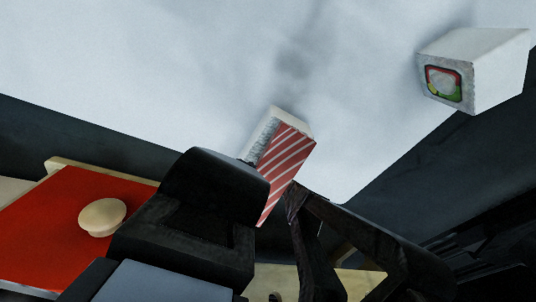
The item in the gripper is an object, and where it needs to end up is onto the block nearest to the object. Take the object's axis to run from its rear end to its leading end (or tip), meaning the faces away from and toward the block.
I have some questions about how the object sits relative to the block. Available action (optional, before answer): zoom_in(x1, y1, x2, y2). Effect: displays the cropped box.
zoom_in(190, 60, 380, 250)
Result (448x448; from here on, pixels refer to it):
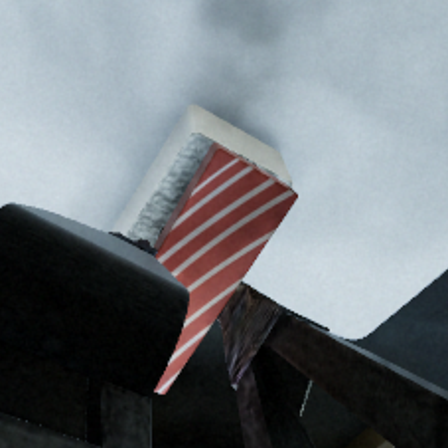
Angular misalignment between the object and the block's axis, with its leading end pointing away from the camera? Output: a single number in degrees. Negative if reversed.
16
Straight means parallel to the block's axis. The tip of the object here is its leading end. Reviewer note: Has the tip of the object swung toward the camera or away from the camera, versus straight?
The tip has swung 16° away from the camera.
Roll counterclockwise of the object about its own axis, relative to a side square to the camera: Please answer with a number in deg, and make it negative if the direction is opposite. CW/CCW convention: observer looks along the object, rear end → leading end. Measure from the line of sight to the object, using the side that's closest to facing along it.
-34
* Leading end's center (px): (186, 268)
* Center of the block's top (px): (184, 242)
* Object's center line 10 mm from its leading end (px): (187, 285)
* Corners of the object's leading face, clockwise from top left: (213, 140), (289, 183), (164, 371), (96, 343)
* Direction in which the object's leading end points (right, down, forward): [-0.04, -0.34, 0.94]
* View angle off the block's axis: 40 deg
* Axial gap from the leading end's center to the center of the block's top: 12 mm
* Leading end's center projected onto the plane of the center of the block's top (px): (184, 242)
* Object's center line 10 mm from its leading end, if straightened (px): (187, 293)
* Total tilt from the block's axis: 16 deg
